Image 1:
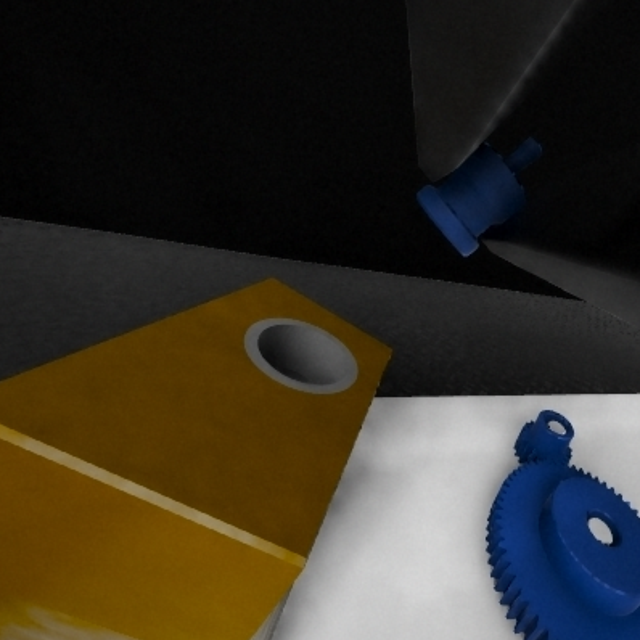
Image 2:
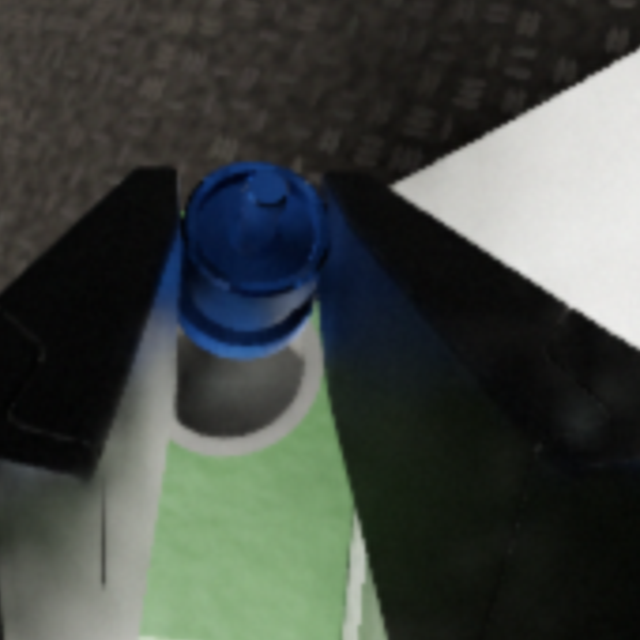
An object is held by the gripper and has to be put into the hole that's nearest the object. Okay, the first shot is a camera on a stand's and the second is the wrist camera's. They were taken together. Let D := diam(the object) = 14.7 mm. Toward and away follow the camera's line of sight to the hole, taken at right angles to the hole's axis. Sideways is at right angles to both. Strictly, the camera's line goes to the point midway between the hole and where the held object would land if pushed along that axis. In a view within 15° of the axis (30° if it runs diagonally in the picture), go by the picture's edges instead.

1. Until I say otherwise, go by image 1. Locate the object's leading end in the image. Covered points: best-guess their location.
(441, 227)

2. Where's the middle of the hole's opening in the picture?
(306, 352)

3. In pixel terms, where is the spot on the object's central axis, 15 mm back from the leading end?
(504, 173)

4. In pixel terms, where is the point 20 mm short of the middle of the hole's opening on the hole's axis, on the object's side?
(350, 283)

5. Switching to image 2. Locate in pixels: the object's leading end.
(240, 292)

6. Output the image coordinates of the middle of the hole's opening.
(228, 366)

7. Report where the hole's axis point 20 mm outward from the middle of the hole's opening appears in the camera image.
(199, 308)

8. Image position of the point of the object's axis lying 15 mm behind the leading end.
(257, 226)

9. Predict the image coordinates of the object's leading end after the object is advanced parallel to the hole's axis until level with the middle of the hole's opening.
(293, 421)

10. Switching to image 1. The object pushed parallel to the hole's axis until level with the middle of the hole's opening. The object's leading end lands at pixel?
(332, 390)

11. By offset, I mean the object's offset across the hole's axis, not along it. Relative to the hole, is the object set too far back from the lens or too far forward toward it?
Too far forward toward the lens, 8.0 mm.

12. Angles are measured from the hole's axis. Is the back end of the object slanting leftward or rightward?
It slants rightward.

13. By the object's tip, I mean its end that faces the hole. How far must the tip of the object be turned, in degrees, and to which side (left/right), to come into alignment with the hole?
15 degrees, right

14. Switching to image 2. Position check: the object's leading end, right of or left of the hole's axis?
Right
